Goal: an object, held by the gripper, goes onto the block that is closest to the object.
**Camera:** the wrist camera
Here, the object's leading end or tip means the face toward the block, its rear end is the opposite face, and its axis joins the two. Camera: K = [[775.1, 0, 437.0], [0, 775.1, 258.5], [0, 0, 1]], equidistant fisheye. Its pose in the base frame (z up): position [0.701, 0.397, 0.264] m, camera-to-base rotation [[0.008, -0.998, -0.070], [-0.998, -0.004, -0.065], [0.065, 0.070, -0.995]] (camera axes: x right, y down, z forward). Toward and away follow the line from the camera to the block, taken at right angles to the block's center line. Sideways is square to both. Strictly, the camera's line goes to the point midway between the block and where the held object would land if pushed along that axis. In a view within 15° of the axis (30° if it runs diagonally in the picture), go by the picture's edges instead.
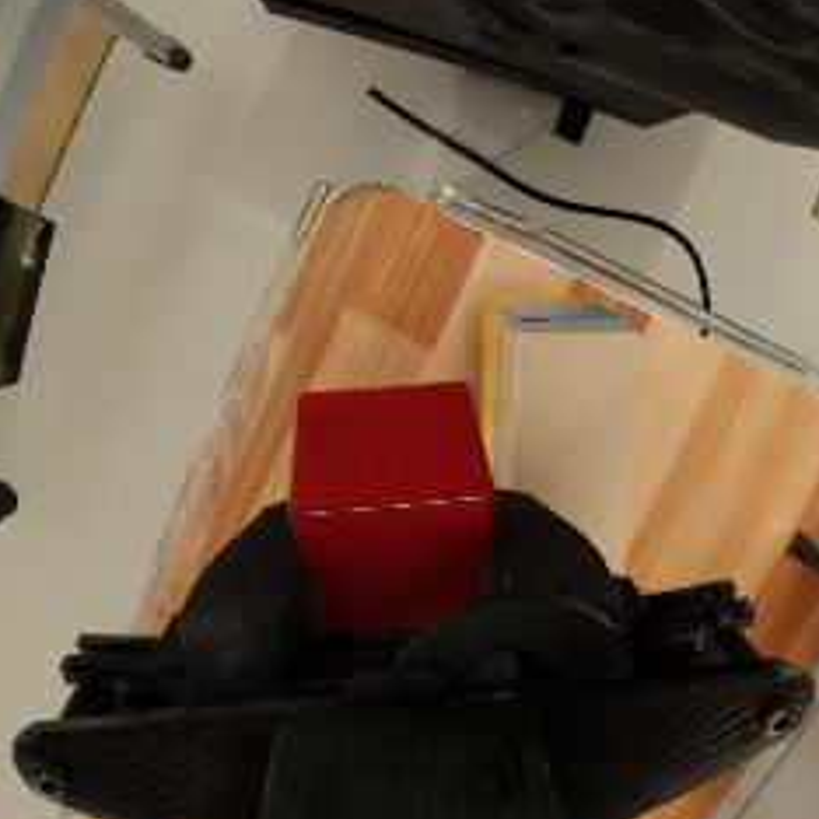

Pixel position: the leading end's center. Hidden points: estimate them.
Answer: [397, 506]

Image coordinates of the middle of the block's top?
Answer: [574, 462]

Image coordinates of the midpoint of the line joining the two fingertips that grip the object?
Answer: [401, 549]

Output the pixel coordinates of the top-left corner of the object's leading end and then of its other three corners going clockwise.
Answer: [296, 388], [469, 374], [476, 594], [342, 606]

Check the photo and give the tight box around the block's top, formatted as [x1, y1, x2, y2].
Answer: [505, 330, 642, 583]

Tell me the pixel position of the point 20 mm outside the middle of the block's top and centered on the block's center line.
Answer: [596, 493]

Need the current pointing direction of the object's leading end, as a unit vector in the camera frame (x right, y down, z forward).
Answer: [-0.08, -0.45, 0.89]

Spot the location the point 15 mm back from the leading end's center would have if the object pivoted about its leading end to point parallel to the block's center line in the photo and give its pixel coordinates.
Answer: [398, 538]

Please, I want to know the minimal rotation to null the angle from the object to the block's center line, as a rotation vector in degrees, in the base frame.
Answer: [-2, 22, 0]

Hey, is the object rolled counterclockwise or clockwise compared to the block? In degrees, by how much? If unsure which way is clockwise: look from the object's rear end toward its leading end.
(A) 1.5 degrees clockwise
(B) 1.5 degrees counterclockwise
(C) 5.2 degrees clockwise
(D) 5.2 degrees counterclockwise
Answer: D

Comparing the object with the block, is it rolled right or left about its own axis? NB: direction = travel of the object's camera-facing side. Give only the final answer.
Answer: left

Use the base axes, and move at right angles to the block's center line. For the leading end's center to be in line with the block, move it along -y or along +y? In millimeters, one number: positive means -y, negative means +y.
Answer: 40

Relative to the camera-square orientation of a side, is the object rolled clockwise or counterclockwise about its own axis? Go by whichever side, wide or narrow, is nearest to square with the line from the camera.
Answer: counterclockwise

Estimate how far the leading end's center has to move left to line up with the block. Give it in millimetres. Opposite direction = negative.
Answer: -38

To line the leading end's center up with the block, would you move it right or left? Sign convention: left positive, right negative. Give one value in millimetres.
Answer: -38

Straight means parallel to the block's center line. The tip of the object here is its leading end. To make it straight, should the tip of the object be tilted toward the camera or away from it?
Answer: The tip should be tilted 21.7° away from the camera.

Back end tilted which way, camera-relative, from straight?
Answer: Away from the camera.

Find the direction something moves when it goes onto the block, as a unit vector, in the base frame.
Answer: [0.00, 0.00, -1.00]

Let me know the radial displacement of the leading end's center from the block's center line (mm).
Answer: 40
